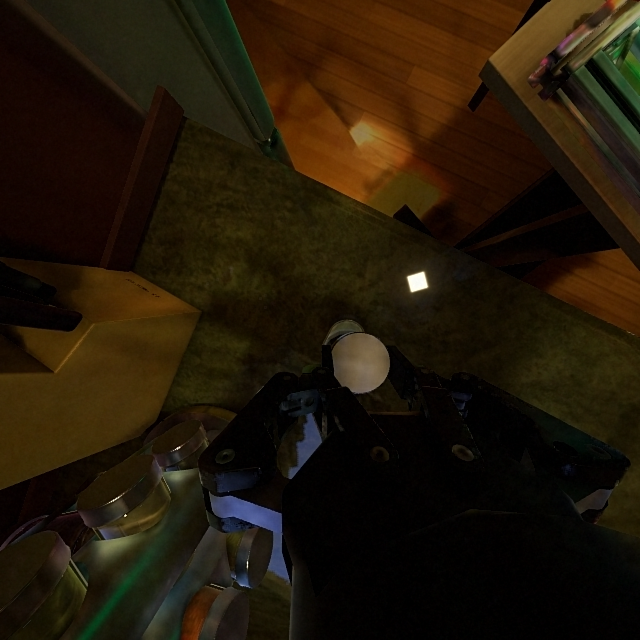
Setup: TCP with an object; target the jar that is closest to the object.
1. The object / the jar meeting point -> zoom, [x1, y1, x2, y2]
[310, 310, 430, 430]
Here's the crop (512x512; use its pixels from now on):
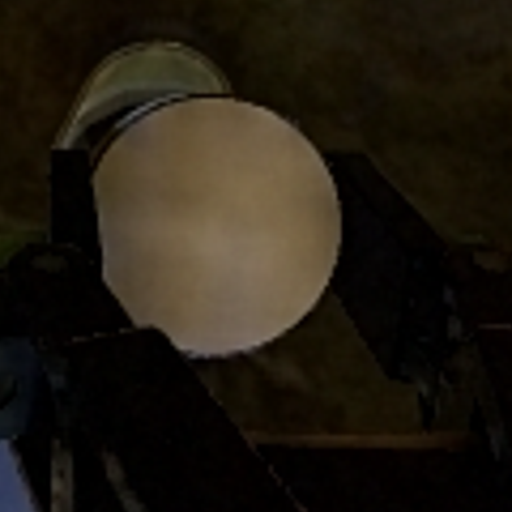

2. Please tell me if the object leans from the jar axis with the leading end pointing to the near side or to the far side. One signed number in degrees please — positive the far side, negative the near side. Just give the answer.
11.4

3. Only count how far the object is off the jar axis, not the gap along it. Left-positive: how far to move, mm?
8.6 mm

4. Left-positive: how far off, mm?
-8.6 mm
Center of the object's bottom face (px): (199, 216)
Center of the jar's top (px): (150, 198)
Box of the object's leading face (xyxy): [73, 93, 325, 343]
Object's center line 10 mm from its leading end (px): (209, 222)
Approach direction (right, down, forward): [0.12, -0.11, 0.99]
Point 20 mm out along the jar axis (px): (149, 231)

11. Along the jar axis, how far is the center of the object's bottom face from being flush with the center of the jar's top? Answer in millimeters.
Hard to tell from this far: about 0 to 11 mm. A closer look would settle it.
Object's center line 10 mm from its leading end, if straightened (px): (202, 234)
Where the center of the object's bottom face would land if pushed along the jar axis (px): (197, 205)
